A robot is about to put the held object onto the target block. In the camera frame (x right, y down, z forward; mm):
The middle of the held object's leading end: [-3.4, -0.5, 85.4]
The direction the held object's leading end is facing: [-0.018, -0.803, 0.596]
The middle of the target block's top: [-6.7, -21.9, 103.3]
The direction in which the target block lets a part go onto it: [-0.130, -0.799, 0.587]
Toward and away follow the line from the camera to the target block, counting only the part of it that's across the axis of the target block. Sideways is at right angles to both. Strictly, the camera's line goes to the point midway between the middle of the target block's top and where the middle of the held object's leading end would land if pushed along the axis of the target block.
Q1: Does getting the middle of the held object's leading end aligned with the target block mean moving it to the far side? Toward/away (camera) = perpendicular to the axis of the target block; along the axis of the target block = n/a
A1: yes

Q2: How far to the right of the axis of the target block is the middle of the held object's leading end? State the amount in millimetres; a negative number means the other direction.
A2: -0.2

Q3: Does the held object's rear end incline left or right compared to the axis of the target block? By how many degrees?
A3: 6 deg left

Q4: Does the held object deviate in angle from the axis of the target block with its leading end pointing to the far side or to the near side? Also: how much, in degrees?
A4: 1 deg to the far side
